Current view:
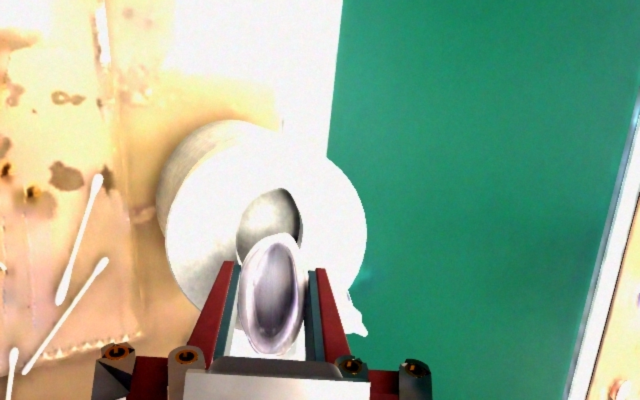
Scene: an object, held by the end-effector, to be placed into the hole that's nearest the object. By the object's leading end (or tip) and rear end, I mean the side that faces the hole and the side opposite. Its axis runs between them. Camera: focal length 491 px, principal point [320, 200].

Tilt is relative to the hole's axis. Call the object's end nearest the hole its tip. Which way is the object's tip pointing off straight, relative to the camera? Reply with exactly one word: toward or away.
away
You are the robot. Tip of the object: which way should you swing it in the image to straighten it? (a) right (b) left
b
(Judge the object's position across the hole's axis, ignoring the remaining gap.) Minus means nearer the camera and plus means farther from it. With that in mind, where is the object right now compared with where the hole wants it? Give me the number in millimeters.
+16 mm
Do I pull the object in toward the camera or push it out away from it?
Pull it in toward the camera, 16 mm.
